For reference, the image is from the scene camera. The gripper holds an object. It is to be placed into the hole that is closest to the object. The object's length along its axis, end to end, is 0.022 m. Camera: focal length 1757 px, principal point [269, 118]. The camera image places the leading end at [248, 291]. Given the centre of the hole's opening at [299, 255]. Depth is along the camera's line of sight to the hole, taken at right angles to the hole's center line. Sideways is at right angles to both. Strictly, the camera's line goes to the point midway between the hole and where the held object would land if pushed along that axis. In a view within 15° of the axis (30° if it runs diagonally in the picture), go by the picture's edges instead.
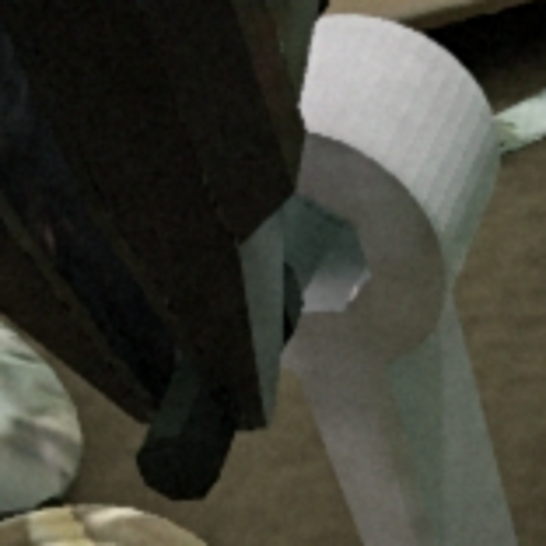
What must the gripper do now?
Swing the object's tail end 5.0° left and 3.9° away from the camera, pivoting on its leading end. Move the object 2 mm right. Then push it straight in.
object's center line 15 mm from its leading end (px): [200, 410]
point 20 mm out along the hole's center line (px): [215, 408]
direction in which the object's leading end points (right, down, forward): [0.22, -0.49, 0.85]
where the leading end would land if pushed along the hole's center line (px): [276, 242]
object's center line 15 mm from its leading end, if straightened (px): [179, 410]
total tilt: 6.3°
